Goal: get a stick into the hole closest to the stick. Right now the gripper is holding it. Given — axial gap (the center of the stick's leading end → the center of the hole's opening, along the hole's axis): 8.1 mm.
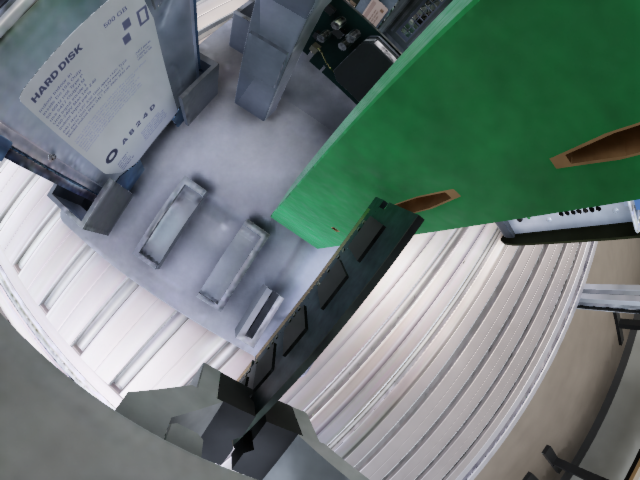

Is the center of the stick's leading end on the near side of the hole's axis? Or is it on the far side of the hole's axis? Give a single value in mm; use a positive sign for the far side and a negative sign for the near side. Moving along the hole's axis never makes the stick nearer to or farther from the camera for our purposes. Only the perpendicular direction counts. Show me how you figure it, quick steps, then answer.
Leading end at [395, 205], hole at [411, 206]
Gap along the axis ≈ 8.1 mm
Pushed straight in, it lands at [409, 178]
Its miss has a component of 24.1 px to the near side
Scale that way ≈ 1.86 px/mm
Offset = 24.1 / 1.86 = 13.0 mm
So: -13.0

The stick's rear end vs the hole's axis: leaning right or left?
Left

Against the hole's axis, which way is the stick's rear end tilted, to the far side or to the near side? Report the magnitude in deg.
Far side, 20°

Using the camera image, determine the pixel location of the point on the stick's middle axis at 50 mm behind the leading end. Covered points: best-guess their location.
[273, 363]

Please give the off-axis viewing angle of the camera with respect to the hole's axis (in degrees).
64°

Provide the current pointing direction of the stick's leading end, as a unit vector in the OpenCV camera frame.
[0.58, -0.80, -0.15]

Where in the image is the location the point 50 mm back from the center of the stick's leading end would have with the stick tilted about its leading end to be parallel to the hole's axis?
[276, 403]
